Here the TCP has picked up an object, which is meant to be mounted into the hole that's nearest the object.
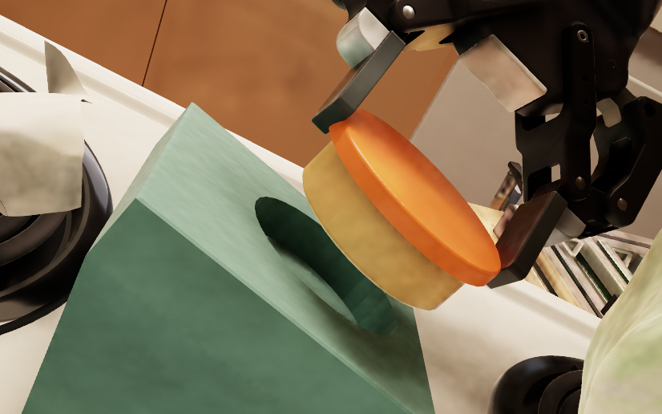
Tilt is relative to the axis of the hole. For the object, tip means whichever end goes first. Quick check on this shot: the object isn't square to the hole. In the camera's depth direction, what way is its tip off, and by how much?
Away from the camera, 4°
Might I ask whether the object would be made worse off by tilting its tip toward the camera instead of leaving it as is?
No
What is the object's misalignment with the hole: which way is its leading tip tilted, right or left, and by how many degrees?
Left, 3 degrees
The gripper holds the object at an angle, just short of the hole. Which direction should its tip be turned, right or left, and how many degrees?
Right, 3 degrees
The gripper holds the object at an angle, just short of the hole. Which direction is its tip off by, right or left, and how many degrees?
Left, 3 degrees
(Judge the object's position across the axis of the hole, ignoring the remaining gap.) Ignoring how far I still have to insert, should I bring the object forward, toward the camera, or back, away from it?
I should bring it back.
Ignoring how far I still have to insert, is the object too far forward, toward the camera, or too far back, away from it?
It's too far forward.
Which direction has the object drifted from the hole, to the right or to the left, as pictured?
It has drifted to the right.
